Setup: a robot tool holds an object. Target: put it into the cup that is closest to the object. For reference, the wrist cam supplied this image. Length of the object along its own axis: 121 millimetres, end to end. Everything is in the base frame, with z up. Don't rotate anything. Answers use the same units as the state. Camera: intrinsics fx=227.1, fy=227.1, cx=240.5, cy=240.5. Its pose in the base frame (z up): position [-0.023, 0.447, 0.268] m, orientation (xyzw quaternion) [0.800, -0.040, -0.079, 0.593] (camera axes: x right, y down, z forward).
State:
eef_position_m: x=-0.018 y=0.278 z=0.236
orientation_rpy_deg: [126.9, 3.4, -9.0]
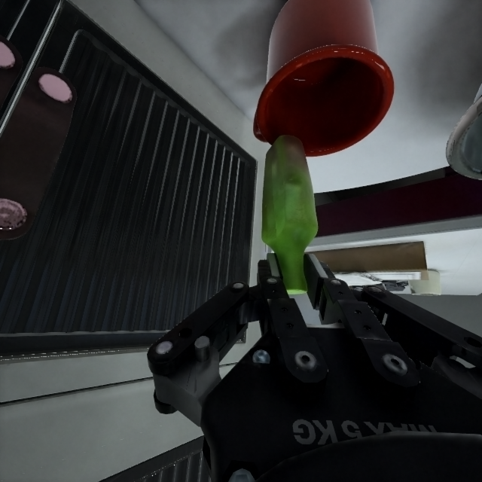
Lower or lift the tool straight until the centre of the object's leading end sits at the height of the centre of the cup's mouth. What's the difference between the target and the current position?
x=0.000 y=0.000 z=-0.004
